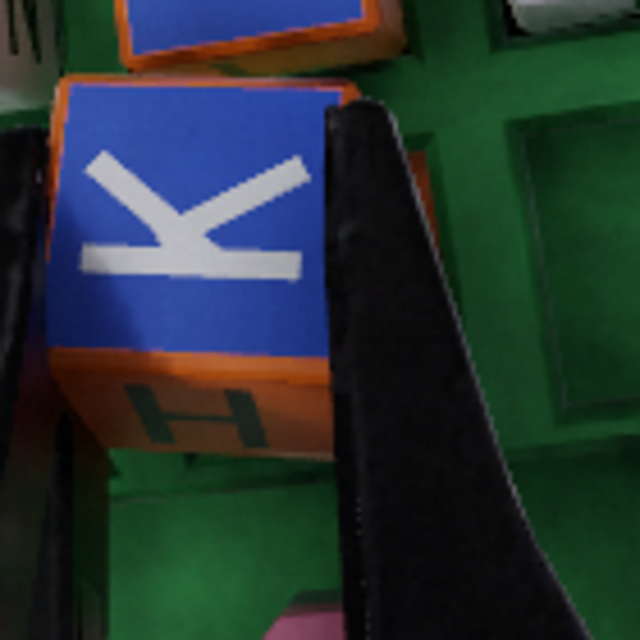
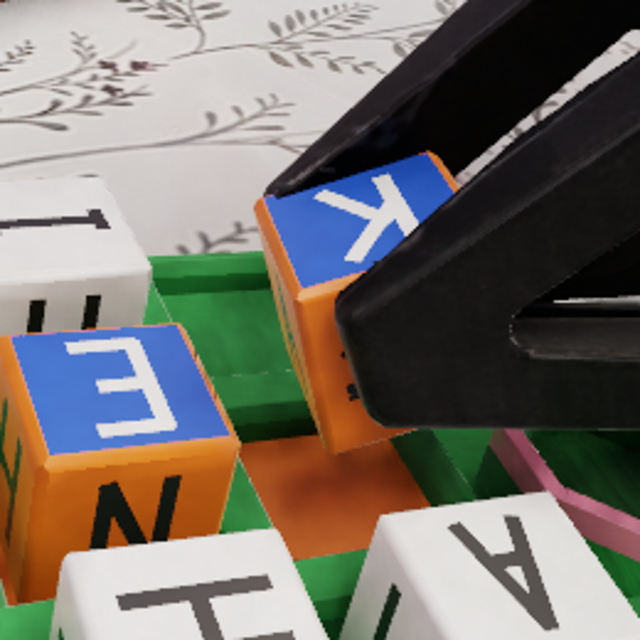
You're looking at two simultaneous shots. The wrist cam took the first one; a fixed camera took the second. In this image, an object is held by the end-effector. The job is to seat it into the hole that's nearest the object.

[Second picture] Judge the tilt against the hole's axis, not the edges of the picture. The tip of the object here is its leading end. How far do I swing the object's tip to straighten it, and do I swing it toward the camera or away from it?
6°, toward the camera

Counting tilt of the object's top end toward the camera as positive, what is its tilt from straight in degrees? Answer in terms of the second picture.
6°

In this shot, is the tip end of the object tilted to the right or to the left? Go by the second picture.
It's tilted to the right.

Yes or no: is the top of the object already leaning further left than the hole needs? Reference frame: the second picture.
yes

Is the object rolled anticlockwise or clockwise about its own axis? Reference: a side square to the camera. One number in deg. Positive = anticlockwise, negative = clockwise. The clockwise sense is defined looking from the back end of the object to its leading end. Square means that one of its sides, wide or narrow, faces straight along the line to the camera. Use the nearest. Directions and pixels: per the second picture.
+10

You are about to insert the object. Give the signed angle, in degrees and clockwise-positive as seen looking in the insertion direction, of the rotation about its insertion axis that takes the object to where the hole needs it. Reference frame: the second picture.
-9°

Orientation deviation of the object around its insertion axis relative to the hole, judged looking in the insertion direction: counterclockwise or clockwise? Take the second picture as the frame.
clockwise

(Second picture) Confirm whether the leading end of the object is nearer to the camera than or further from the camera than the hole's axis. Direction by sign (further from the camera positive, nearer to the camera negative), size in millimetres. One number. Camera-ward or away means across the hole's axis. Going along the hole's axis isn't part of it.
-3

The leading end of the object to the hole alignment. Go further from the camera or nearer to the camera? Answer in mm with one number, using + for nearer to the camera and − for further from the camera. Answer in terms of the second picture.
-3

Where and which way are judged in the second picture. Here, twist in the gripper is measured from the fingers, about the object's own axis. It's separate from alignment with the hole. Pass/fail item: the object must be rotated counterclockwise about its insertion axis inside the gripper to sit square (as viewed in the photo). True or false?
True

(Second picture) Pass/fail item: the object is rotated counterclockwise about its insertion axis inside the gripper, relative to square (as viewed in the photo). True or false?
False
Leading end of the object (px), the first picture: x=226, y=318
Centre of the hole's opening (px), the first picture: x=310, y=300
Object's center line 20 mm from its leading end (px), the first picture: x=193, y=214
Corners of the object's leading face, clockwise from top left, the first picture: x=104, y=186, x=370, y=194, x=360, y=465, x=74, y=450
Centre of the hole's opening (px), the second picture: x=347, y=467
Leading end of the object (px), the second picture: x=397, y=375
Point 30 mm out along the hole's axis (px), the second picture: x=413, y=250
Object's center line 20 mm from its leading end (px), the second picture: x=368, y=216
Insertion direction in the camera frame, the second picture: [-0.22, 0.82, 0.52]
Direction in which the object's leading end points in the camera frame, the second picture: [0.16, 0.82, 0.54]
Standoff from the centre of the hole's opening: 17 mm
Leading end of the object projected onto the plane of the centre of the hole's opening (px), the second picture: x=361, y=489
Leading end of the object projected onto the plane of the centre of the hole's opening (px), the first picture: x=266, y=308
